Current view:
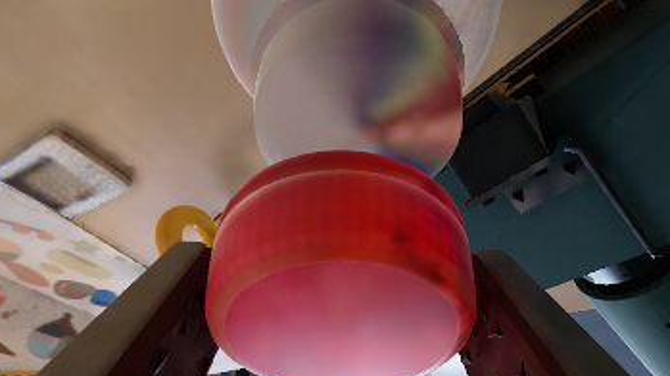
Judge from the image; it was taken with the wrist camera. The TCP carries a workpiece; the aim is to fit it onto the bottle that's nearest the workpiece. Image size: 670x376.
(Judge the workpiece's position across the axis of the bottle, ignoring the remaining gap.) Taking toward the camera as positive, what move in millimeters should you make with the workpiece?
9 mm
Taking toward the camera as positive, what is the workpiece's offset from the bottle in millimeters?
-9 mm
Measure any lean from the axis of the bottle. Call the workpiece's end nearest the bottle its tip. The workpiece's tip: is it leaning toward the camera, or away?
away
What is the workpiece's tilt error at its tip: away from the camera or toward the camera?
The tip is off by 10° away from the camera.
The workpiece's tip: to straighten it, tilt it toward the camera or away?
Toward, by 10°.
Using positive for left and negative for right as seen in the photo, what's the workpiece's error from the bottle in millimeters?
+3 mm
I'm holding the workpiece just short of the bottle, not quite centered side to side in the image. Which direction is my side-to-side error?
Leftward.
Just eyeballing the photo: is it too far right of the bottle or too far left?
It's too far left.
